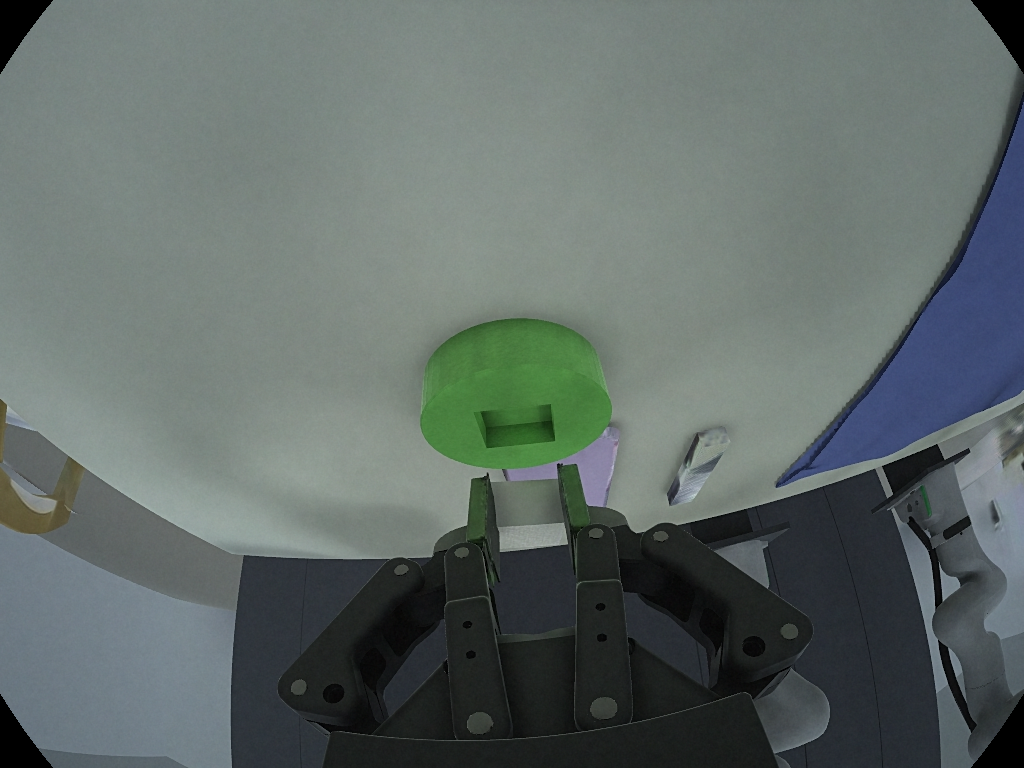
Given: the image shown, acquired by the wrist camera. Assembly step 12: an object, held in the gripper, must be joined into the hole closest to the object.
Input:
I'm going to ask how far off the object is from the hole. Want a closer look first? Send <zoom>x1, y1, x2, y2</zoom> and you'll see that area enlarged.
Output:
<zoom>410, 360, 630, 580</zoom>
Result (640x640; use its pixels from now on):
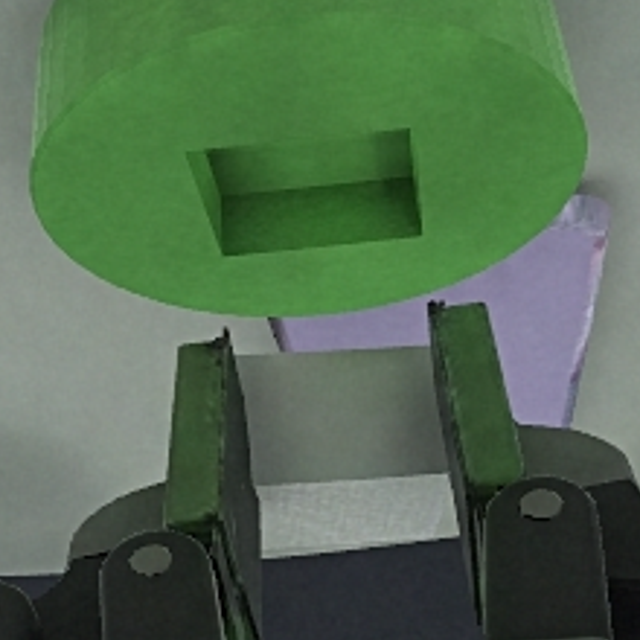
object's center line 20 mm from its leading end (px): [343, 513]

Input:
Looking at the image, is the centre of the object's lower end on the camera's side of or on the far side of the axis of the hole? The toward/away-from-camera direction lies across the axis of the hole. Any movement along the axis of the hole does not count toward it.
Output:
far side

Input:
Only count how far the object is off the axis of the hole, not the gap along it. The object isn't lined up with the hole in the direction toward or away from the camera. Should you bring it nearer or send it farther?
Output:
Nearer
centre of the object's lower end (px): [330, 391]

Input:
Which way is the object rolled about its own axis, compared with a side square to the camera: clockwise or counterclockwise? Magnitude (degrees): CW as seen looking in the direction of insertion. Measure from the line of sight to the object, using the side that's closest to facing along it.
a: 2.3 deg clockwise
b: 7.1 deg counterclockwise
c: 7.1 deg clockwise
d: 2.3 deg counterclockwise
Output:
c
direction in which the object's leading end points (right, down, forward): [-0.08, -0.75, 0.65]
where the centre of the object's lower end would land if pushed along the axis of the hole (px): [314, 226]
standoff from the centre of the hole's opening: 2.95 cm

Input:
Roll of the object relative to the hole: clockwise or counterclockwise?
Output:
clockwise

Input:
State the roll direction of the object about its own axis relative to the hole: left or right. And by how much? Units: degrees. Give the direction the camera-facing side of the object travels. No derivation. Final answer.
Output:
right, 7.8 deg
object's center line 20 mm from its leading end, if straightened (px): [341, 515]
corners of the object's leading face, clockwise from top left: [233, 355], [439, 343], [413, 422], [232, 432]
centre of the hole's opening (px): [311, 197]

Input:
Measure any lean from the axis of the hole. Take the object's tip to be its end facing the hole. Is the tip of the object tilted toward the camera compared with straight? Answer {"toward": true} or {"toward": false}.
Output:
{"toward": false}

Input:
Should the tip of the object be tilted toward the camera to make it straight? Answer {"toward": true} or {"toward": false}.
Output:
{"toward": true}

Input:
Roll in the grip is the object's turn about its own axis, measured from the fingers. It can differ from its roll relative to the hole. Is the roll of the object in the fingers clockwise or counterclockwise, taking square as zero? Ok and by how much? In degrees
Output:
clockwise, 9.6 deg
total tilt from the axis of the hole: 3.6 deg
